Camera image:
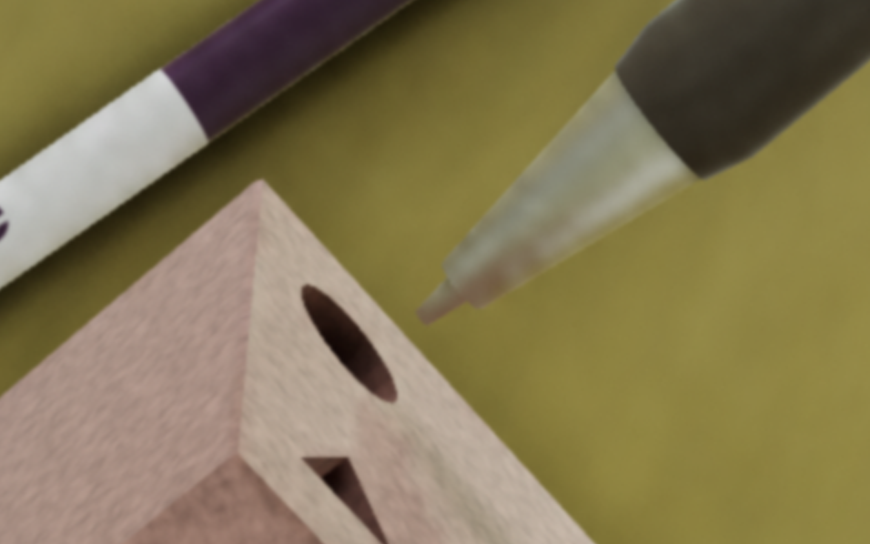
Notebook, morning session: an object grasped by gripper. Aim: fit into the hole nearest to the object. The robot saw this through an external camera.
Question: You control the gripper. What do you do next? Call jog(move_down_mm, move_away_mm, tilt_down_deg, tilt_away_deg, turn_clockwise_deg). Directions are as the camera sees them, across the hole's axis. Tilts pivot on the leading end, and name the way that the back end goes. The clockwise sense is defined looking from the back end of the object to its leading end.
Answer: jog(-1.6, 0.9, 1, 0, 0)
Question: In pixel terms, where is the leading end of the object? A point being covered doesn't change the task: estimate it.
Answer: (421, 318)
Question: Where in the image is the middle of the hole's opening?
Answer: (349, 343)
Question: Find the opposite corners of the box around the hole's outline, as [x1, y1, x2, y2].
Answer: [300, 284, 397, 402]
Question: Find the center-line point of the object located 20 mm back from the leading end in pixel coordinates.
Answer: (677, 106)
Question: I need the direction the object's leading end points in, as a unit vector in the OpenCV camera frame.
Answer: [-0.73, 0.58, 0.37]
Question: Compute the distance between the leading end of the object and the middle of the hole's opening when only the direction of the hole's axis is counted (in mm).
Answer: 4.8 mm
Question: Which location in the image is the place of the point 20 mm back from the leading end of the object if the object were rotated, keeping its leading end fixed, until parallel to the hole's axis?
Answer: (680, 111)
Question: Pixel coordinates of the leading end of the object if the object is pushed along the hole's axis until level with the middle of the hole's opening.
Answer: (362, 365)
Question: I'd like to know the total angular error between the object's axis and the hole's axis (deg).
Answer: 1.0°
